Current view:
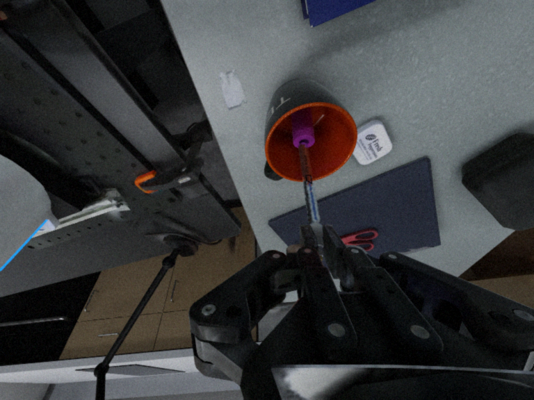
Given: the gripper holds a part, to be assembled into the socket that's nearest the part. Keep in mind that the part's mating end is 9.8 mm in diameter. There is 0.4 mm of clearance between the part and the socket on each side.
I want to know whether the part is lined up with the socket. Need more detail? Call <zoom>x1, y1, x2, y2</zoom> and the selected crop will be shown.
<zoom>260, 90, 360, 190</zoom>
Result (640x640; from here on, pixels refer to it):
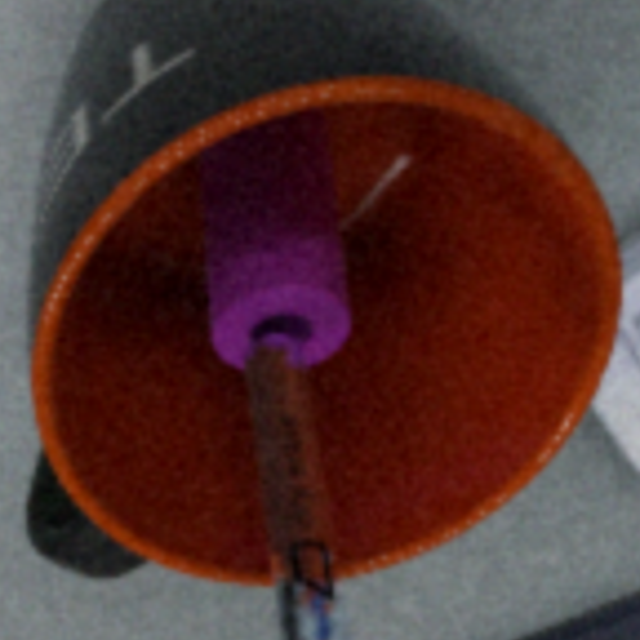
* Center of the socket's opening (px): x=281, y=333
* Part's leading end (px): x=272, y=354
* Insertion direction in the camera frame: [-0.01, -0.93, 0.37]
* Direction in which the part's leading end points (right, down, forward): [0.00, -0.81, 0.59]
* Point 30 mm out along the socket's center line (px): x=295, y=486
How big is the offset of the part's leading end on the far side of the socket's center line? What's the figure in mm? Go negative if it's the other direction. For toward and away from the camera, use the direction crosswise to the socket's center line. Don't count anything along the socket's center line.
-2.2
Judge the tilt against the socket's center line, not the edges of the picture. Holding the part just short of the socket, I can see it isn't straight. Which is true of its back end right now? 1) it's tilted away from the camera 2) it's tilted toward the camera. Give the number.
2
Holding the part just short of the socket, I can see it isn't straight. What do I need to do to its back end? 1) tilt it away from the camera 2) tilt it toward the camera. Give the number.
1
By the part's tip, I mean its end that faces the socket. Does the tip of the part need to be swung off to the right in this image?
Yes.
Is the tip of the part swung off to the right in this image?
No.
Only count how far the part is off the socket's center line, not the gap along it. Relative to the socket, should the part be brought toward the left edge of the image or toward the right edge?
It should be brought toward the right edge.
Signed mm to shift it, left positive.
-1.7 mm
